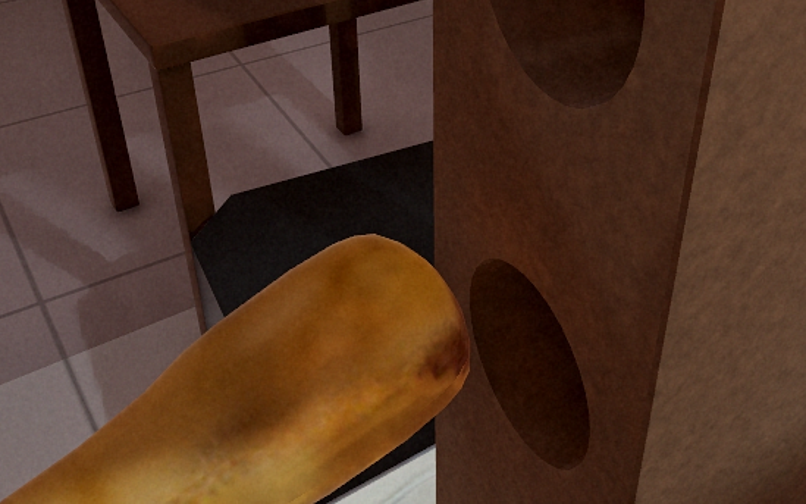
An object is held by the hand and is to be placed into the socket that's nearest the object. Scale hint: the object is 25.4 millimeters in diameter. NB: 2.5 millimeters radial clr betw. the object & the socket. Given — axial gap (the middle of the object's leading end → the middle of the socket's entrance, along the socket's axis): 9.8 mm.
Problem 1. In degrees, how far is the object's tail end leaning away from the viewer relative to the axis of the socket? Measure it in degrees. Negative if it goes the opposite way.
10
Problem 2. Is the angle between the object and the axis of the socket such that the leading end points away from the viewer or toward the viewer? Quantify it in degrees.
Toward, 10°
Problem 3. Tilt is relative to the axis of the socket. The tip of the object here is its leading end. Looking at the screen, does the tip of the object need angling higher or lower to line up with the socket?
Lower
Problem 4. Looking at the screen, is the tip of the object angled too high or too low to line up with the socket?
Too high
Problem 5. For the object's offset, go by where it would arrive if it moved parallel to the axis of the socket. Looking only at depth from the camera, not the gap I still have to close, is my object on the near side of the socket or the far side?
It's on the near side.
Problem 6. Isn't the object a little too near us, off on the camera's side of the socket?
Yes
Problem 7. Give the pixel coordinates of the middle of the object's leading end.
(440, 288)
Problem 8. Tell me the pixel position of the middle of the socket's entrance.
(524, 363)
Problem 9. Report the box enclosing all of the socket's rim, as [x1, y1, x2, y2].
[469, 258, 589, 469]
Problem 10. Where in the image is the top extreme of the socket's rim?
(483, 260)
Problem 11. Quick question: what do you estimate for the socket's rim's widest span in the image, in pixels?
226 px
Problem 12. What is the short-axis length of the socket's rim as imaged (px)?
89 px
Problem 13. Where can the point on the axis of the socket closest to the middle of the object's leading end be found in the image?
(462, 391)
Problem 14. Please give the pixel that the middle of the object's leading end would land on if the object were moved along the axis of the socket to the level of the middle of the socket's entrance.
(505, 263)
